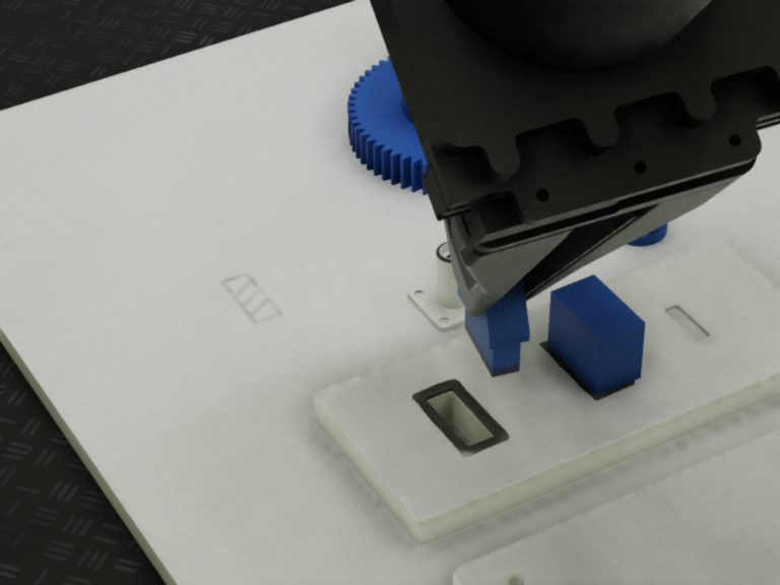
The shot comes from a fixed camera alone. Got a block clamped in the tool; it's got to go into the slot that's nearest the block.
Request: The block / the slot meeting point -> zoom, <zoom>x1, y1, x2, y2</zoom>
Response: <zoom>430, 250, 650, 470</zoom>
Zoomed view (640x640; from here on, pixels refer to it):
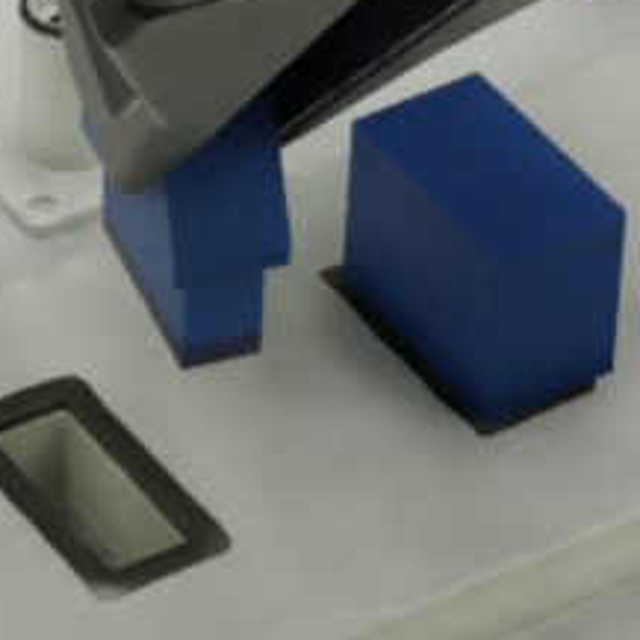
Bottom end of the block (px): (180, 289)
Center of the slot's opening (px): (87, 483)
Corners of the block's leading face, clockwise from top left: (101, 226), (179, 210), (261, 352), (181, 370)
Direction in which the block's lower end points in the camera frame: [0.00, 0.78, 0.62]
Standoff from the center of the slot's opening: 13.3 mm
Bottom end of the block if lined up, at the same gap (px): (88, 355)
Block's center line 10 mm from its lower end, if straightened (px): (181, 189)
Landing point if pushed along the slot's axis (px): (178, 416)
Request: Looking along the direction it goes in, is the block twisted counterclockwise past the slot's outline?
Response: No.
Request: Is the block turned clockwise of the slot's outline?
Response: Yes.
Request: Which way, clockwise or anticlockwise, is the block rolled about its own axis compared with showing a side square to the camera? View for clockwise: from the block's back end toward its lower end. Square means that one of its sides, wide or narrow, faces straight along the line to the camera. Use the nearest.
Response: Anticlockwise
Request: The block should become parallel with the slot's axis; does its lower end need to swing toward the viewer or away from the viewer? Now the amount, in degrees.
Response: 0 deg
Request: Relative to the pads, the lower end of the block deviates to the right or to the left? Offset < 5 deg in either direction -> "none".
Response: none
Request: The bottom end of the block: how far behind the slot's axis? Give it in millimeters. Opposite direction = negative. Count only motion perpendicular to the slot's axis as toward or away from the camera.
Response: 8.1
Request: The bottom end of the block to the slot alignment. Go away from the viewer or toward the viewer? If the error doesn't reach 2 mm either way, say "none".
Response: Toward
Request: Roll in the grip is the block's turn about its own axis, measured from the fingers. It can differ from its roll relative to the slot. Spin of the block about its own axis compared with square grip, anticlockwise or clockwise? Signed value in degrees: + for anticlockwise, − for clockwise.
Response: -6
